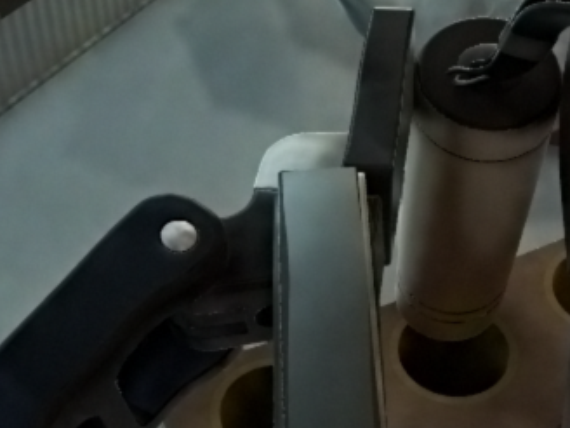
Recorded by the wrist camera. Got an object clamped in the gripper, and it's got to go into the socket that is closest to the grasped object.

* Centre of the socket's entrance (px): (454, 350)
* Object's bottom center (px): (448, 294)
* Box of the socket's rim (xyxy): [397, 307, 509, 396]
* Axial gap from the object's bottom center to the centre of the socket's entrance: 5 mm
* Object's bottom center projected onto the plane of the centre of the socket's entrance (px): (445, 308)
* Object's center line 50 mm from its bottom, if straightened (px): (476, 148)
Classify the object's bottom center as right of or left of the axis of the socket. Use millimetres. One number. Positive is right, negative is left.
-4
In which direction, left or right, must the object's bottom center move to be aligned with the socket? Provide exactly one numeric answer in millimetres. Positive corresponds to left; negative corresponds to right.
-4
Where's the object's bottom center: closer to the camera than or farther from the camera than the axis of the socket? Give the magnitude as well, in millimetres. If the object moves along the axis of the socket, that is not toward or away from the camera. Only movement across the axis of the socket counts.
Farther, 12 mm
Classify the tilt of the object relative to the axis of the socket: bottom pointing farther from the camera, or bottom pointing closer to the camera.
Farther
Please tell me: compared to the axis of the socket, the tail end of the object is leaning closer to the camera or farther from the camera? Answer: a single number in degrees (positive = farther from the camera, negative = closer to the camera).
-12
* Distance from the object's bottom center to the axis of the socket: 13 mm
